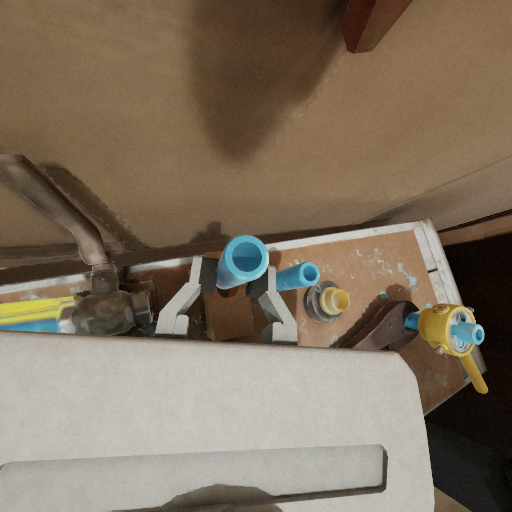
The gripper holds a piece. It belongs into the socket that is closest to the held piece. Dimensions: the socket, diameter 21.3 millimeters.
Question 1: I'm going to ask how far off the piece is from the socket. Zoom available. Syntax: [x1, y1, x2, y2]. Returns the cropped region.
[180, 220, 280, 320]
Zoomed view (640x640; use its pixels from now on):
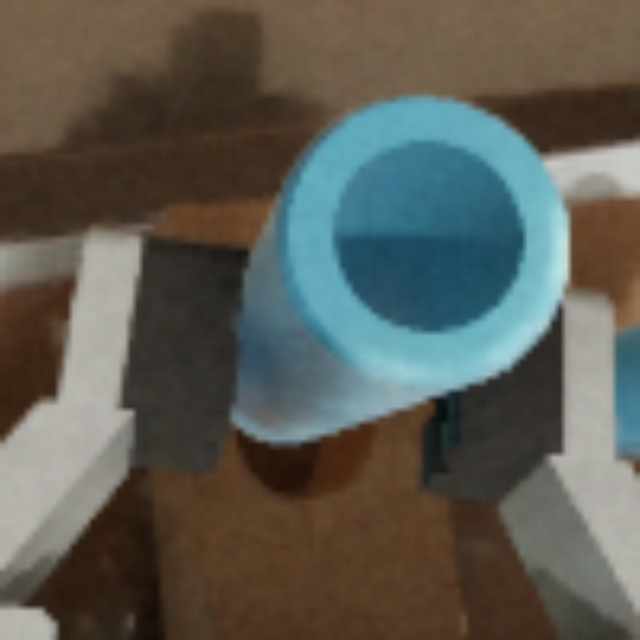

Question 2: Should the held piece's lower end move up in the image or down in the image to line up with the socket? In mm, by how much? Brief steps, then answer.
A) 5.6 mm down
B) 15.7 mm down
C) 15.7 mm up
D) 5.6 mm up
Leading end at (286, 365), socket at (306, 426)
Gap along the axis ≈ 23.5 mm
Pushed straight in, it lands at (249, 386)
Its miss has a component of 37.8 px up in the image
Scale that way ≈ 6.74 px/mm
Offset = 37.8 / 6.74 = 5.6 mm
Final answer: A

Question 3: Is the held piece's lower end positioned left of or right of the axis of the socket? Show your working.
Leading end at (286, 365), socket at (306, 426)
Gap along the axis ≈ 23.5 mm
Pushed straight in, it lands at (249, 386)
Its miss has a component of 58.5 px left
Scale that way ≈ 6.63 px/mm
Offset = 58.5 / 6.63 = 8.8 mm
Final answer: left

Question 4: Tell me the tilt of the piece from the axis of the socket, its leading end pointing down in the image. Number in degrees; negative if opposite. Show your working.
Leading end at (286, 365)
50 mm back along its center line: (336, 320)
If it were straight, that would be at (402, 299)
The difference has a component of 23.9 px down in the image
At about 9.82 px/mm, that's 23.9 / 9.82 = 2.4 mm
Its tail end leans asin(2.4 / 50) = 3° that way, so its leading end points up in the image
Final answer: -3

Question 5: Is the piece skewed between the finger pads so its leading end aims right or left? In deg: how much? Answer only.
0°

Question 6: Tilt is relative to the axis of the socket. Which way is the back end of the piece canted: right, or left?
It's canted left.
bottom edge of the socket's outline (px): (304, 499)
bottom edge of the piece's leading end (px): (283, 444)
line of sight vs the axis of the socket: 15°
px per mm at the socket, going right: 6.5
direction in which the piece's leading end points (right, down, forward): [-0.23, 0.18, 0.96]
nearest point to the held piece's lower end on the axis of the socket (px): (349, 410)
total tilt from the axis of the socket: 8°
